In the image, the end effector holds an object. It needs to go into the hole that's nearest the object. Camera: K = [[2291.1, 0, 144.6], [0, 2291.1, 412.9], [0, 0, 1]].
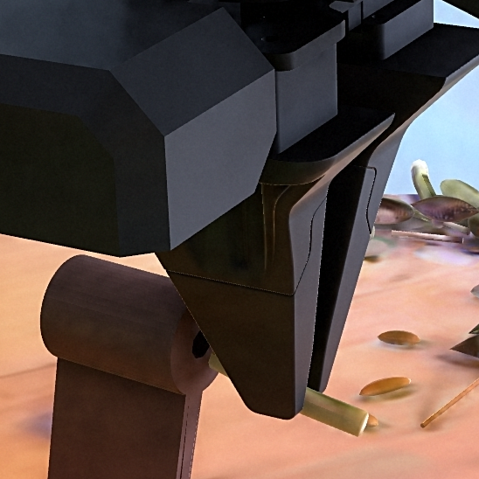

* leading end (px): [215, 355]
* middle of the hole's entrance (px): [201, 343]
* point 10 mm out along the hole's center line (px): [243, 354]
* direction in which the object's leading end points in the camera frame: [-0.83, -0.40, 0.38]
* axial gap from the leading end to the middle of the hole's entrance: 2 mm
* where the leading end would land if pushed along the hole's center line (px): [208, 353]
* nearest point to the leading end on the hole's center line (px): [208, 345]
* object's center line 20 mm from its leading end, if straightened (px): [298, 379]
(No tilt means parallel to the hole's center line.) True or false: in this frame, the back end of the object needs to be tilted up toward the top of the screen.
True
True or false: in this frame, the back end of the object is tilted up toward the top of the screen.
False
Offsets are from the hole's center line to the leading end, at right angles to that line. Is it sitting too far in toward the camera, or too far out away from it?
Too far out away from it
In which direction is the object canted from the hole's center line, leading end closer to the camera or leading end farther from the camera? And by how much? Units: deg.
9 deg closer
